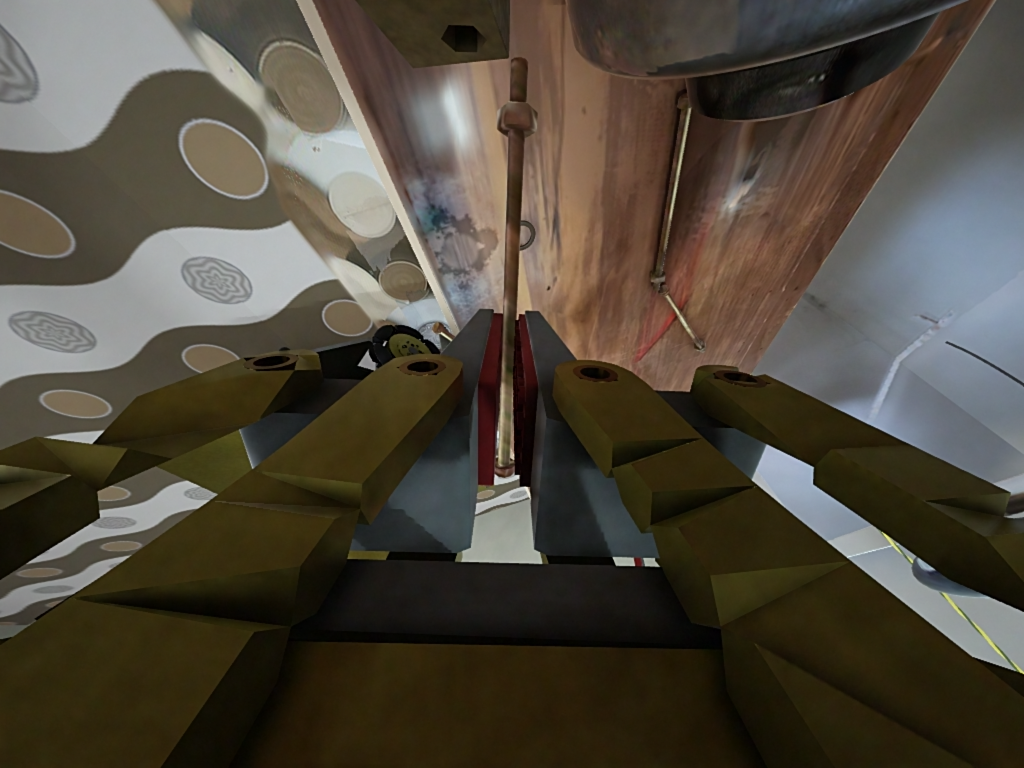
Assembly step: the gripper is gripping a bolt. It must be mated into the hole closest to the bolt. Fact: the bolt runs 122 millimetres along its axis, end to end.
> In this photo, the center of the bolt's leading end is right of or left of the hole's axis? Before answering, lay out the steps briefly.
Leading end at (519, 62), hole at (463, 39)
Gap along the axis ≈ 4.7 mm
Pushed straight in, it lands at (519, 38)
Its miss has a component of 56.1 px right
Scale that way ≈ 3.99 px/mm
Offset = 56.1 / 3.99 = 14.1 mm
Final answer: Right

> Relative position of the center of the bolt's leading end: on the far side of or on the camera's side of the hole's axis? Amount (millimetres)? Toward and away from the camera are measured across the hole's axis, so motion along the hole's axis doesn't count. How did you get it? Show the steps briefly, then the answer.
Leading end at (519, 62), hole at (463, 39)
Gap along the axis ≈ 4.7 mm
Pushed straight in, it lands at (519, 38)
Its miss has a component of 4.5 px towards the camera
Scale that way ≈ 2.63 px/mm
Offset = 4.5 / 2.63 = 1.7 mm
Final answer: 1.7 mm to the camera's side

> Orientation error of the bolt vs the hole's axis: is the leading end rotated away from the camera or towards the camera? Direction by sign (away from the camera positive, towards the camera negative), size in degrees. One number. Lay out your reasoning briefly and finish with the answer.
If it were straight, the bolt would be seen about 65° from end-on
It's seen about 65° from end-on
Its tail end leans 65 - 65 = 0°
Final answer: 0
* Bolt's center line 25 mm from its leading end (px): (515, 175)
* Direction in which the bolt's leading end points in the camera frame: [0.04, -0.95, -0.32]
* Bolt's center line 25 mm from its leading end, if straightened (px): (516, 175)
